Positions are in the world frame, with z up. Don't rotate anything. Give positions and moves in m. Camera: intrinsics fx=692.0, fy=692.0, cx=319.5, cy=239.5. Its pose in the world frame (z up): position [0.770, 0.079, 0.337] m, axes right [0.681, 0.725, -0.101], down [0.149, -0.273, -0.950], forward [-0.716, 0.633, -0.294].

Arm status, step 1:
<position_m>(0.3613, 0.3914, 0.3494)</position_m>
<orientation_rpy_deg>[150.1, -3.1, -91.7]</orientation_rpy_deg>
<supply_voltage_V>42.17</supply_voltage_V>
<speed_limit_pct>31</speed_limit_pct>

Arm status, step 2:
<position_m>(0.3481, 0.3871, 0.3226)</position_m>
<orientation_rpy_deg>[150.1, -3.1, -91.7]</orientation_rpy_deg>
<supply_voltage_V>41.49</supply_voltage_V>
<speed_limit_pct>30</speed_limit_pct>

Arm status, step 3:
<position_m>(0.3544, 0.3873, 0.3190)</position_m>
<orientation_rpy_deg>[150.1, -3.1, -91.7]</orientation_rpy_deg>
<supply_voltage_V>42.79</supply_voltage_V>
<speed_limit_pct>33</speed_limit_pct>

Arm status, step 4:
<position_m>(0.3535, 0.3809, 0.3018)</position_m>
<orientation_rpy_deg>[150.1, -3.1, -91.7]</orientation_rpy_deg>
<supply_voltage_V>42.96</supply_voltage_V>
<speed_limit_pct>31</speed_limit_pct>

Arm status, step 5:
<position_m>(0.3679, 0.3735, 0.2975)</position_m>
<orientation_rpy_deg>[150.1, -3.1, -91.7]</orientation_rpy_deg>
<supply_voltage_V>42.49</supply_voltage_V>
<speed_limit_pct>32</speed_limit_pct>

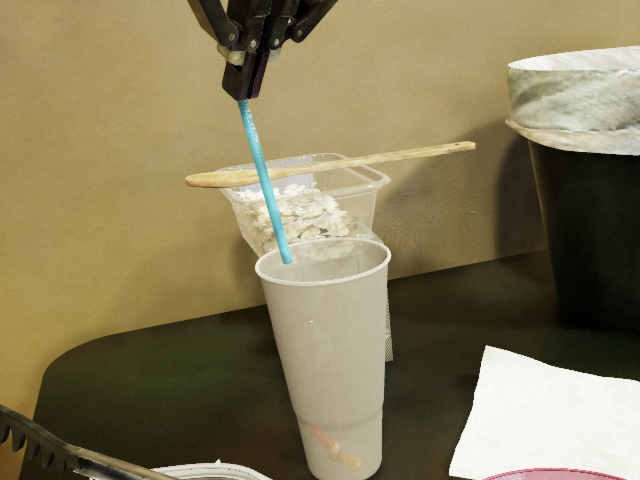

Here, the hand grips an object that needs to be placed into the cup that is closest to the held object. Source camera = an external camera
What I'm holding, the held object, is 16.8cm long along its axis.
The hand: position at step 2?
(0.3481, 0.3871, 0.3226)

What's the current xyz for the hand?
(0.3679, 0.3735, 0.2975)
